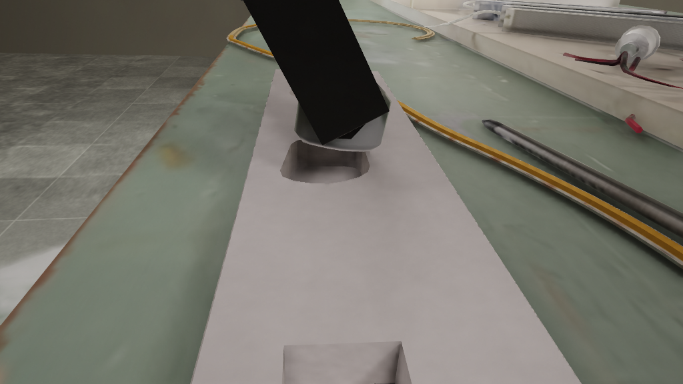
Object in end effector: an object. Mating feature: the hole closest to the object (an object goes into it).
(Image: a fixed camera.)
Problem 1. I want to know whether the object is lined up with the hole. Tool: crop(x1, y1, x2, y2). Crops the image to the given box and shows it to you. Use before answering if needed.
crop(220, 50, 410, 240)
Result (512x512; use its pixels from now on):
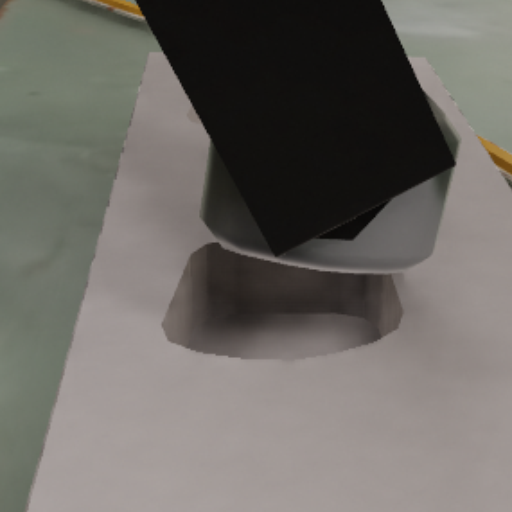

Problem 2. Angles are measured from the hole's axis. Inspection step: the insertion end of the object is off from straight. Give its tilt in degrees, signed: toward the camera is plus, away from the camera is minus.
10.5°

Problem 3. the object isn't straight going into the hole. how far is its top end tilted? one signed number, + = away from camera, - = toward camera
+10.5°
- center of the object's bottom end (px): [313, 242]
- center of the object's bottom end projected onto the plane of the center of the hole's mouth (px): [311, 303]
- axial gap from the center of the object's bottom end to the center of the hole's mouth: 6.4 mm

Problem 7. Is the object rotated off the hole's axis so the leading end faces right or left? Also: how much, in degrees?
left, 8.1°

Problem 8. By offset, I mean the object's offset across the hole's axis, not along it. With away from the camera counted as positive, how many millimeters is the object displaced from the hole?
-2.1 mm

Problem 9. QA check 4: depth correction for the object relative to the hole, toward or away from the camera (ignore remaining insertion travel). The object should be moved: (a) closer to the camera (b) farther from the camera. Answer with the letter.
b
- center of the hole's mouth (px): [282, 293]
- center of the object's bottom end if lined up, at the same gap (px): [283, 233]
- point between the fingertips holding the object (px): [344, 166]
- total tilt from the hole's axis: 13.2°
